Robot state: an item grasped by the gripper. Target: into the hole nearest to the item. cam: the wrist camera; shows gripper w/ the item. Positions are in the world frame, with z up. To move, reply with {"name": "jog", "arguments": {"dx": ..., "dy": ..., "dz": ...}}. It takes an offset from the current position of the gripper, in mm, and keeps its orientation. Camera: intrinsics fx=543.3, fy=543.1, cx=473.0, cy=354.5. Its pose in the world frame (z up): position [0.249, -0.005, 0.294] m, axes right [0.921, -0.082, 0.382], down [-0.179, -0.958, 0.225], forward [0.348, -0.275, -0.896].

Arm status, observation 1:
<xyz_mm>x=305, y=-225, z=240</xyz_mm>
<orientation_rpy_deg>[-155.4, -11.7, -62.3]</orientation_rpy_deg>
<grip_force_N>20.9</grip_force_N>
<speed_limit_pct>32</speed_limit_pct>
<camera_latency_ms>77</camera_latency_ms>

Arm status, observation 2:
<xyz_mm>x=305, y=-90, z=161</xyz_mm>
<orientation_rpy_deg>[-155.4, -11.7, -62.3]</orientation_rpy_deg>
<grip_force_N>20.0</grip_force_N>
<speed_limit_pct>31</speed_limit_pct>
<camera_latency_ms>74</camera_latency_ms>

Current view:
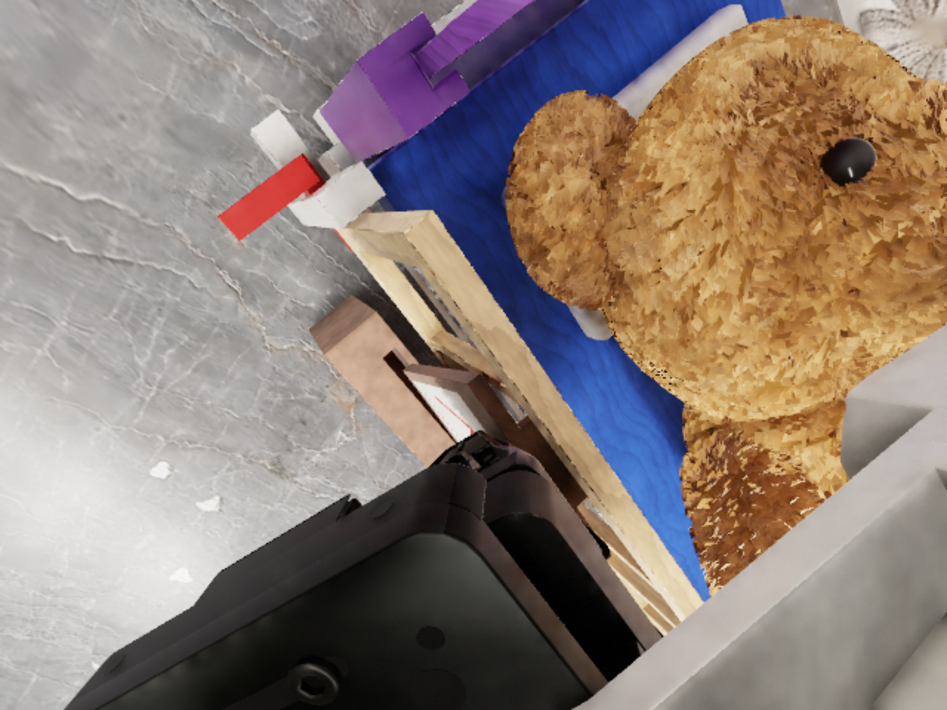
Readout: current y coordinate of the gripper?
-90 mm

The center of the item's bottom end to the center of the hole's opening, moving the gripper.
{"name": "jog", "arguments": {"dx": -1, "dy": 3, "dz": -21}}
